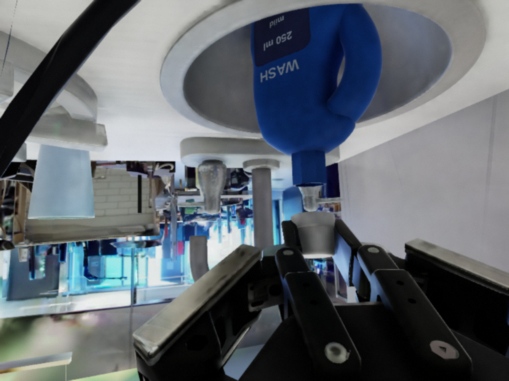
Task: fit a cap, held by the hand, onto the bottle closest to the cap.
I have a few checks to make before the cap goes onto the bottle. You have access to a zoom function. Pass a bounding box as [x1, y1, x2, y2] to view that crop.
[280, 170, 380, 270]
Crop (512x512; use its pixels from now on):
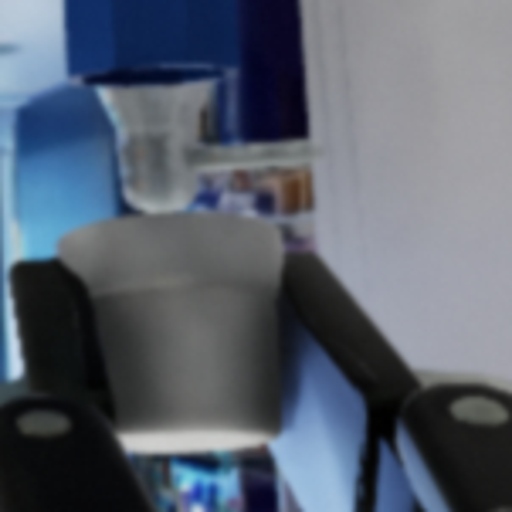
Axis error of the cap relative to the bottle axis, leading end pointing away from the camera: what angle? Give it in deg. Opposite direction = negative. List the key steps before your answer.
If it were straight, the cap would be seen about 89° from end-on
It's seen about 76° from end-on
Its back end leans 89 - 76 = 13° closer to the camera, so its leading end points farther from the camera
=> 13
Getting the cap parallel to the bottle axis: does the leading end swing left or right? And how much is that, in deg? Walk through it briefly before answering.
Leading end at (166, 239)
20 mm back along its center line: (180, 415)
If it were straight, that would be at (176, 416)
The difference has a component of 3.3 px right
At about 9.12 px/mm, that's 3.3 / 9.12 = 0.4 mm
Its back end leans asin(0.4 / 20) = 1° that way, so its leading end points left
=> 1 degree right
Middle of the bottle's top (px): (153, 78)
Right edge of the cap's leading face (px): (280, 232)
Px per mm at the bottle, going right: 9.0
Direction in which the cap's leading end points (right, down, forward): [-0.01, -0.94, 0.33]
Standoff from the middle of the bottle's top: 18.1 mm
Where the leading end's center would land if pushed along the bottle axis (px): (157, 83)
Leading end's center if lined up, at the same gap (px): (163, 238)
